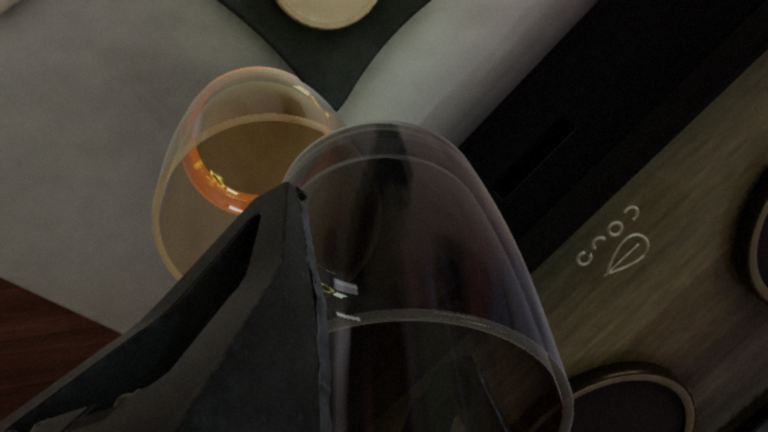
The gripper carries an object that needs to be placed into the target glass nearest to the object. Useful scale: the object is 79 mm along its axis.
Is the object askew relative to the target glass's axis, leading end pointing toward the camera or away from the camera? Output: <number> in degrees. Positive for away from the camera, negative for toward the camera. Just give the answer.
-6.2
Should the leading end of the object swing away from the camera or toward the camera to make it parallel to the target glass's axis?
Away
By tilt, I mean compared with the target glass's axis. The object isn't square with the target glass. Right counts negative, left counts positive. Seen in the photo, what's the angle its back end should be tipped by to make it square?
-11.9°
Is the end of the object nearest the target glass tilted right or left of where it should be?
right
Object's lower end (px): (380, 208)
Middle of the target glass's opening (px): (272, 224)
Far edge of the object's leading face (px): (399, 280)
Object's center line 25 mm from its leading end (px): (384, 261)
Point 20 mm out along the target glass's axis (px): (276, 256)
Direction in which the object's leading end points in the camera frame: [-0.05, -0.59, 0.80]
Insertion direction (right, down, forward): [-0.23, -0.46, 0.86]
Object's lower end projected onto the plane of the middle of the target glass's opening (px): (373, 196)
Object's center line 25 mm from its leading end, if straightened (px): (400, 249)
